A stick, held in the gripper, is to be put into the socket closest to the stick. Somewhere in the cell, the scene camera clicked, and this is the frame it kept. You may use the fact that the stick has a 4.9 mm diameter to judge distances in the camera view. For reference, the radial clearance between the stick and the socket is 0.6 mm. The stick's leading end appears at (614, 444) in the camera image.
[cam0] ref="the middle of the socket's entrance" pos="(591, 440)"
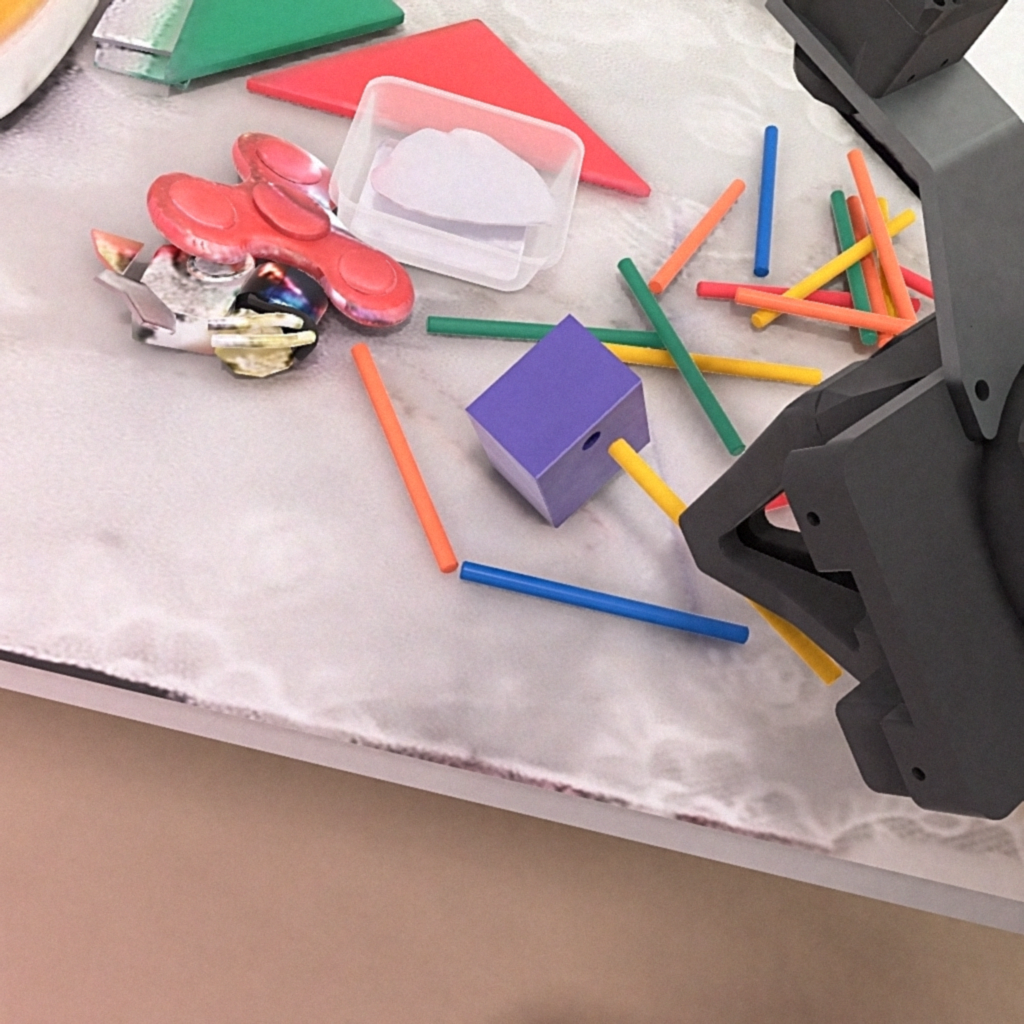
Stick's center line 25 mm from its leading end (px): (685, 519)
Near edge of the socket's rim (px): (588, 438)
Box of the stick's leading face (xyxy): [607, 437, 621, 451]
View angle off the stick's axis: 75°
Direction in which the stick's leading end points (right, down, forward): [-0.64, -0.72, 0.27]
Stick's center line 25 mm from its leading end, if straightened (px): (688, 514)
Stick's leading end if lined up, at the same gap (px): (604, 453)
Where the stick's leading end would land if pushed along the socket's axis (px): (601, 432)
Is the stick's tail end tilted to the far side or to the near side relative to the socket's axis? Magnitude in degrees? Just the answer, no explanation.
3° to the far side
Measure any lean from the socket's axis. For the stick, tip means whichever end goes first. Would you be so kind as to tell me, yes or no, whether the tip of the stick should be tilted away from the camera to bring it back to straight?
Yes
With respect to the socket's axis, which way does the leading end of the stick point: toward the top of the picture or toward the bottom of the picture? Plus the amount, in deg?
3° up
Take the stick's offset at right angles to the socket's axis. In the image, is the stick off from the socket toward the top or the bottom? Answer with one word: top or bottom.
top
